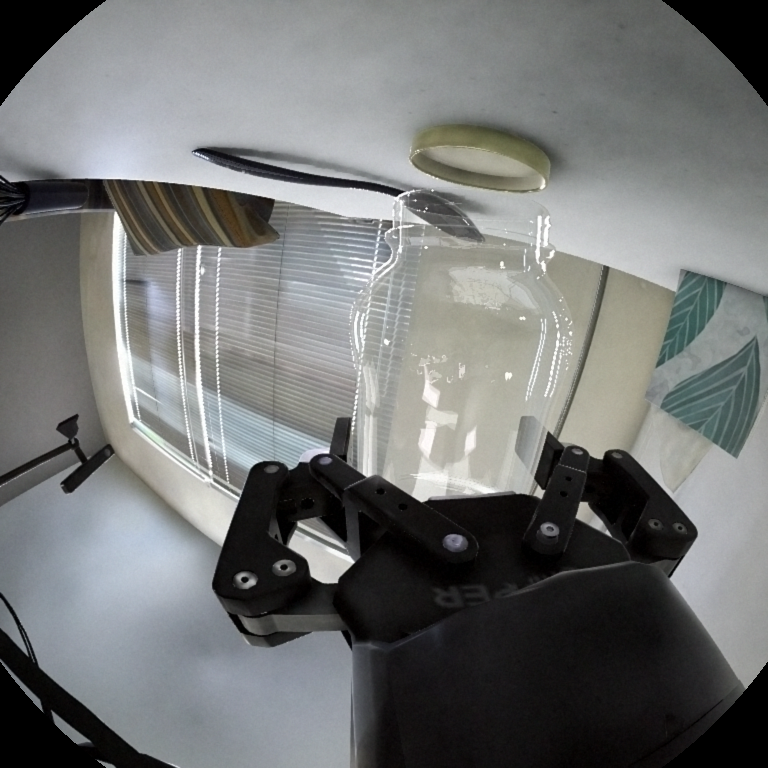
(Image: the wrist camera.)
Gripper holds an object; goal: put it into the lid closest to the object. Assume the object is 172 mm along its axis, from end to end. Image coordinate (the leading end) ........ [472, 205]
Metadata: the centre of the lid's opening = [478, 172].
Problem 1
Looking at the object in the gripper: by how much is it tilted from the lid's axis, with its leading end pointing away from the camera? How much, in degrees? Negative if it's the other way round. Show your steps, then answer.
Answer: If it were straight, the object would be seen about 79° from end-on
It's seen about 78° from end-on
Its back end leans 79 - 78 = 1° nearer to the camera, so its leading end points further from the camera
=> 1

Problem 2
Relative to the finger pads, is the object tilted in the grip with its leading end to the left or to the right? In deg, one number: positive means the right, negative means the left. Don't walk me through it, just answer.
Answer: 1

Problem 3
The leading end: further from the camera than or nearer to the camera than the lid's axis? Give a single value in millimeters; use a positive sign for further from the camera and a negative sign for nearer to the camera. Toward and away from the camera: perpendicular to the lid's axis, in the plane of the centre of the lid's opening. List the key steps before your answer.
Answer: Leading end at [472, 205], lid at [478, 172]
Gap along the axis ≈ 23.3 mm
Pushed straight in, it lands at [479, 151]
Its miss has a component of 21.1 px nearer to the camera
Scale that way ≈ 0.69 px/mm
Offset = 21.1 / 0.69 = 30.6 mm
=> -30.6

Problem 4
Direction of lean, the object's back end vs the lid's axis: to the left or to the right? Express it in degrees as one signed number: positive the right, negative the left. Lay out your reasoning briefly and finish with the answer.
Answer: Leading end at [472, 205]
50 mm back along its center line: [463, 333]
If it were straight, that would be at [449, 330]
The difference has a component of 14.2 px to the right
At about 2.53 px/mm, that's 14.2 / 2.53 = 5.6 mm
Its back end leans asin(5.6 / 50) = 6° that way, so its leading end points to the left
=> 6

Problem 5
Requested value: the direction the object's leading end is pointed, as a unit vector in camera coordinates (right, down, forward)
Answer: [0.04, -0.94, -0.35]

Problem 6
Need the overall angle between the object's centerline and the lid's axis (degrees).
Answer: 6°
